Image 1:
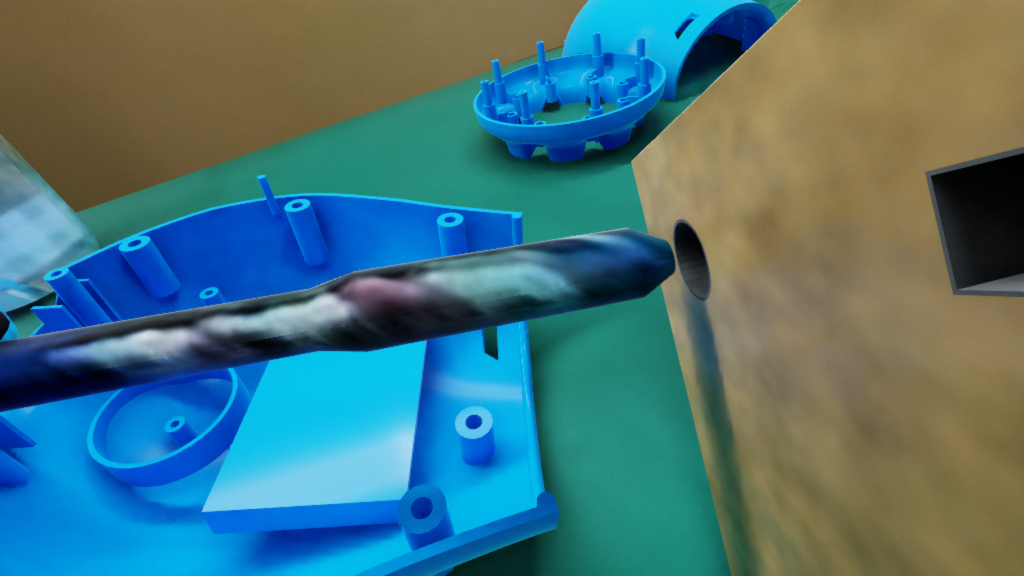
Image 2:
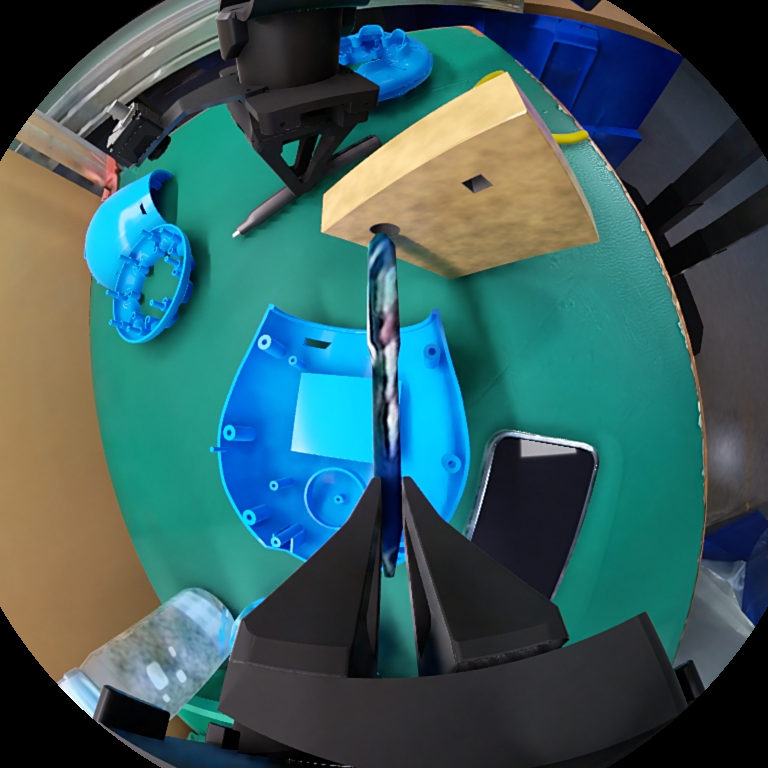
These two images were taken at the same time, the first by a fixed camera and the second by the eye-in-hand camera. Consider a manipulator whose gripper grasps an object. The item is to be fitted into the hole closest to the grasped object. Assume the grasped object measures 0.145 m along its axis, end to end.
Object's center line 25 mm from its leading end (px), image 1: (521, 283)
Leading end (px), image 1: (668, 256)
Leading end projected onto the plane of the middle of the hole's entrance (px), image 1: (687, 251)
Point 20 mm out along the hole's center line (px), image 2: (386, 269)
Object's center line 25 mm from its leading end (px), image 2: (382, 284)
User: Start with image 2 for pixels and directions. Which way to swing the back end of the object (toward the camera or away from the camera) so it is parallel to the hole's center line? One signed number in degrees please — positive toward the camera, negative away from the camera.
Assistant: -6
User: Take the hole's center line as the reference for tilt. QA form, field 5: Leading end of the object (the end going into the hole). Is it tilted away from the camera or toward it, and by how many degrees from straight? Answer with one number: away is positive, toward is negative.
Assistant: 6°
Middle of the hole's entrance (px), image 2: (384, 229)
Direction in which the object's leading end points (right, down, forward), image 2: [-0.02, -0.99, 0.13]
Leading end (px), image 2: (381, 235)
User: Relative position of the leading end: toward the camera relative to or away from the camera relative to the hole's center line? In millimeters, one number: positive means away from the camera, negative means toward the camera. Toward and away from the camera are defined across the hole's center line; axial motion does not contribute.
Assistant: -0.4
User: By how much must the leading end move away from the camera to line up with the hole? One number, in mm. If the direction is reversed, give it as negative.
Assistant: 0.4
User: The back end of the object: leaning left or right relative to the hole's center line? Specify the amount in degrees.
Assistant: 0 deg
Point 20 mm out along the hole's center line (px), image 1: (573, 289)
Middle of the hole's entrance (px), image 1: (690, 259)
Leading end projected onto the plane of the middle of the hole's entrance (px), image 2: (381, 229)
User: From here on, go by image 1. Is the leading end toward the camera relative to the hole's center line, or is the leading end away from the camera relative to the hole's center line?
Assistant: Away
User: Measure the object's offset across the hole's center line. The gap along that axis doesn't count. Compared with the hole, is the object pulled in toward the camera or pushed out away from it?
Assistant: Pushed out
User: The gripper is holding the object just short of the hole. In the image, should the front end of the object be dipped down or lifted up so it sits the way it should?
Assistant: up
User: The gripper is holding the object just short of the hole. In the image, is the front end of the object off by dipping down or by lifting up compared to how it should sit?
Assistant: down
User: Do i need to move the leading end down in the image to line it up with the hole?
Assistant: Yes
